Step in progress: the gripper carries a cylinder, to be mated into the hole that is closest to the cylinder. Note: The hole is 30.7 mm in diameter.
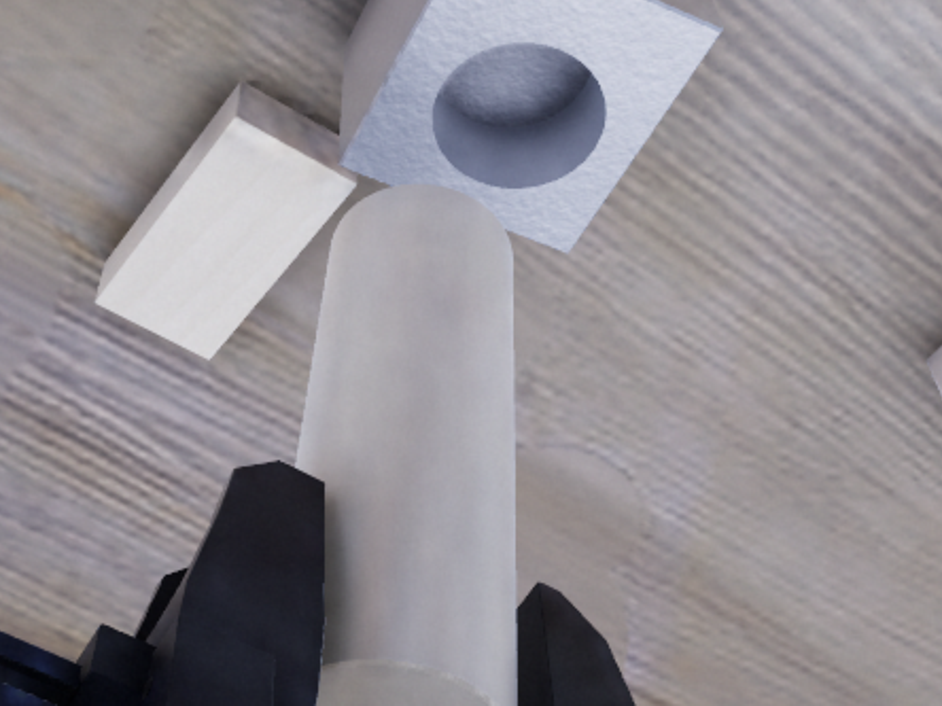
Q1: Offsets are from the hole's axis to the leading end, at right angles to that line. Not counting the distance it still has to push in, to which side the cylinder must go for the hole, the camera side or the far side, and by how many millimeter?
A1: To the camera side, 6 mm.

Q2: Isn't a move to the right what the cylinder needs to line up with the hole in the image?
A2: Yes

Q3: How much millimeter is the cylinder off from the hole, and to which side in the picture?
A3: 18 mm to the left

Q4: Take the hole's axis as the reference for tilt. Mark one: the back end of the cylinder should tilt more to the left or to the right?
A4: right

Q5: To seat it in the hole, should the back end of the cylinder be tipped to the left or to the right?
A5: right

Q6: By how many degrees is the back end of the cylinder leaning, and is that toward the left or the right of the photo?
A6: 4°, toward the left.
